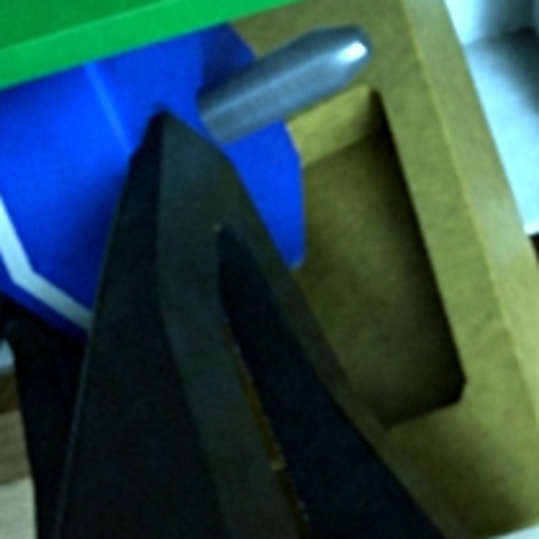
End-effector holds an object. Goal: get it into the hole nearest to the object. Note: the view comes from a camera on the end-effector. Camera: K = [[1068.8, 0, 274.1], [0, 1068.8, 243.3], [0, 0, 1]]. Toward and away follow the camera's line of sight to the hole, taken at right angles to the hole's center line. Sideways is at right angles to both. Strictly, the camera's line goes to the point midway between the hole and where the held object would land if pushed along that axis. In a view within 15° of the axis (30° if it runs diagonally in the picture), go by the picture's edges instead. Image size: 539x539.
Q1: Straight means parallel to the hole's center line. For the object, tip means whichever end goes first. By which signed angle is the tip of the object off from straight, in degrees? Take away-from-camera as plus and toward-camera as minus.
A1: -12.0°
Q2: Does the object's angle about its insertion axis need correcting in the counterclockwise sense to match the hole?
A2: Yes.
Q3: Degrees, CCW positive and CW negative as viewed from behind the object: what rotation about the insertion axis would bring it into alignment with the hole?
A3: 2.6°
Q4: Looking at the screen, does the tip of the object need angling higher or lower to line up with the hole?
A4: Higher
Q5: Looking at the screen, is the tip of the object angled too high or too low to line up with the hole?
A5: Too low
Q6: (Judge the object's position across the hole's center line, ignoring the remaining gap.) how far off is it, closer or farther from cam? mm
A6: farther, 13.7 mm
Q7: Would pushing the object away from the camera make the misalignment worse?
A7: Yes
